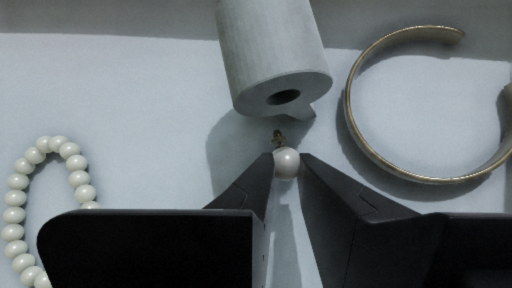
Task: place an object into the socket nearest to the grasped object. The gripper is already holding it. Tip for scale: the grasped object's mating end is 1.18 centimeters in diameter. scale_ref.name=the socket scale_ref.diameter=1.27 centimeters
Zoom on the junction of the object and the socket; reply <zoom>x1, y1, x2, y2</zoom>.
<zoom>210, 80, 340, 210</zoom>
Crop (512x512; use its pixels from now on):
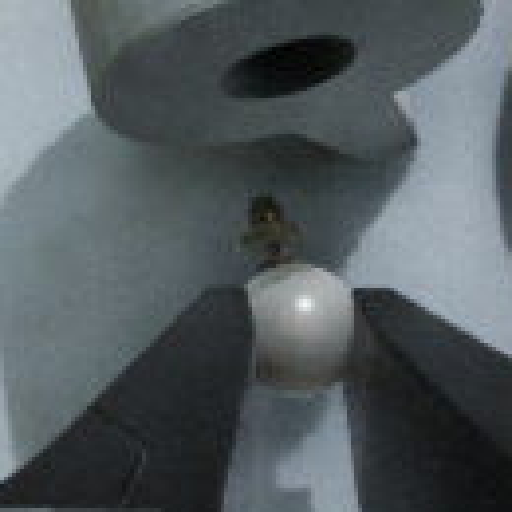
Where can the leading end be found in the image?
[260, 198]
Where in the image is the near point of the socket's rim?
[283, 42]
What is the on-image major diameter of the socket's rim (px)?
143 px
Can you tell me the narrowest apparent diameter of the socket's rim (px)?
51 px
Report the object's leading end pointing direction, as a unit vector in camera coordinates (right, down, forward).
[-0.23, -0.93, 0.30]
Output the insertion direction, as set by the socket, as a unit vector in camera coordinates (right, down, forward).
[-0.22, -0.95, 0.23]
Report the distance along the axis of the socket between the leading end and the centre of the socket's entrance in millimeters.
6.9 mm
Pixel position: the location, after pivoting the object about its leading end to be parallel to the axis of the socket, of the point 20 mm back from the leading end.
[308, 391]
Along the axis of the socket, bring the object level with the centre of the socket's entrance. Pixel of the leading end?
[244, 135]
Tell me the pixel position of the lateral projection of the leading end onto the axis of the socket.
[306, 141]
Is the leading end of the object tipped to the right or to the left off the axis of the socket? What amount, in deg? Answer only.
left, 1 degree
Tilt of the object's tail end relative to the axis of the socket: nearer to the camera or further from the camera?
nearer
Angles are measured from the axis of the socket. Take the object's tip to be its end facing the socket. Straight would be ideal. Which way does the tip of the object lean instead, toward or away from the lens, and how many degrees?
Away from the lens, 4°
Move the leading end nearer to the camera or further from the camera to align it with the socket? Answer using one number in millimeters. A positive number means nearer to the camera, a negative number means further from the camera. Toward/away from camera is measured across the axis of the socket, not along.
14.8
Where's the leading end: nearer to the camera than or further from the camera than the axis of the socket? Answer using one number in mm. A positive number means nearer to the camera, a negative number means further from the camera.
-14.8
